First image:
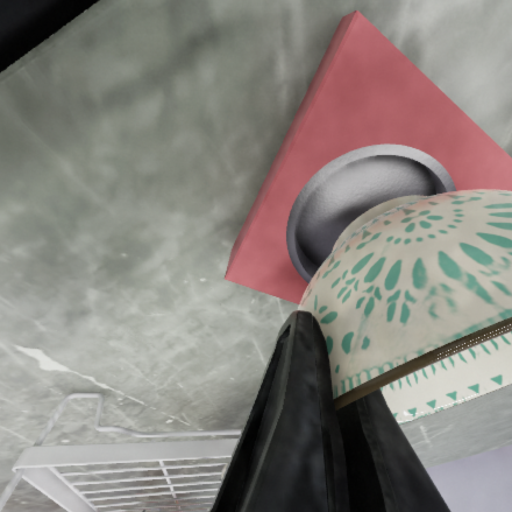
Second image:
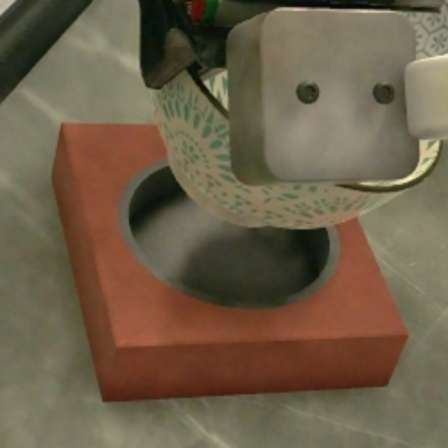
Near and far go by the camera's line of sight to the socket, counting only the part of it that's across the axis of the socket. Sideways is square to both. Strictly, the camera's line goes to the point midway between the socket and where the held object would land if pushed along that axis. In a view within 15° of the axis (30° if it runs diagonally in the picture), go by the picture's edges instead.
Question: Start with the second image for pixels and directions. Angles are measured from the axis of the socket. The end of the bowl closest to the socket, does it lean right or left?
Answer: It leans left.
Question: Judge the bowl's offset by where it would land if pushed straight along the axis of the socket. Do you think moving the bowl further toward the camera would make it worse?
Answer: No
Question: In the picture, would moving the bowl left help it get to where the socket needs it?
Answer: No
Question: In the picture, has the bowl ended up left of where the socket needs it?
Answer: Yes
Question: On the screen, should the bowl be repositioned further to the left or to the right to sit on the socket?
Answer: It should be repositioned further to the right.
